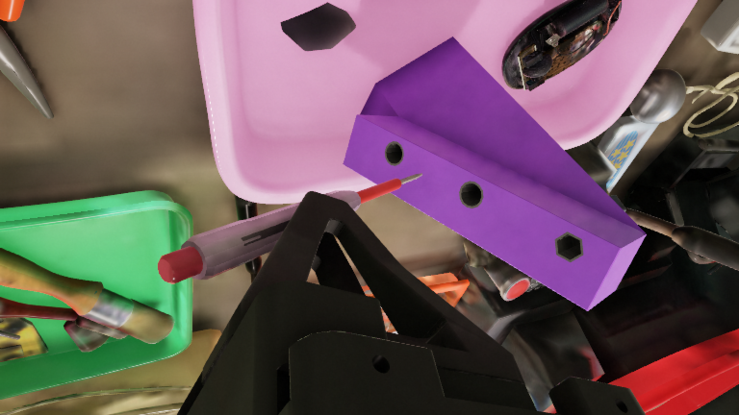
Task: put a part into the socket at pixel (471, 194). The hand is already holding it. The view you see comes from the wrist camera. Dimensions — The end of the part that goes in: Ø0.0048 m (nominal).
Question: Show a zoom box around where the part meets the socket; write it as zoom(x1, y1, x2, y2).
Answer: zoom(380, 120, 530, 270)
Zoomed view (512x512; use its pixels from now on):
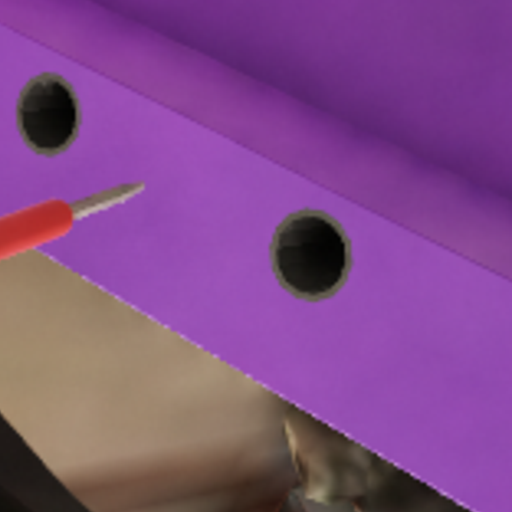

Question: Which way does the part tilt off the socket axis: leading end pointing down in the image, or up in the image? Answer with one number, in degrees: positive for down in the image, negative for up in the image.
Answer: -8

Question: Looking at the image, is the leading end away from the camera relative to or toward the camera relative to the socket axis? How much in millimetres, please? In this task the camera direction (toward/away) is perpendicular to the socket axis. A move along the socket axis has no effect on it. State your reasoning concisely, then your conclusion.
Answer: Leading end at x=142, y=184, socket at x=310, y=255
Gap along the axis ≈ 12.4 mm
Pushed straight in, it lands at x=195, y=180
Its miss has a component of 105.6 px away from the camera
Scale that way ≈ 6.37 px/mm
Offset = 105.6 / 6.37 = 16.6 mm
=> 16.6 mm away

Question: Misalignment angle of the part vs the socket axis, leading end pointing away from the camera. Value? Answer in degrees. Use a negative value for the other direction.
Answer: 7
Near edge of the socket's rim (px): x=345, y=251
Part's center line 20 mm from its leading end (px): x=66, y=213
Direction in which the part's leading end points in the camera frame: [0.55, -0.23, 0.80]
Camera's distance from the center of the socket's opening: 22.9 cm
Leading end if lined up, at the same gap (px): x=259, y=263
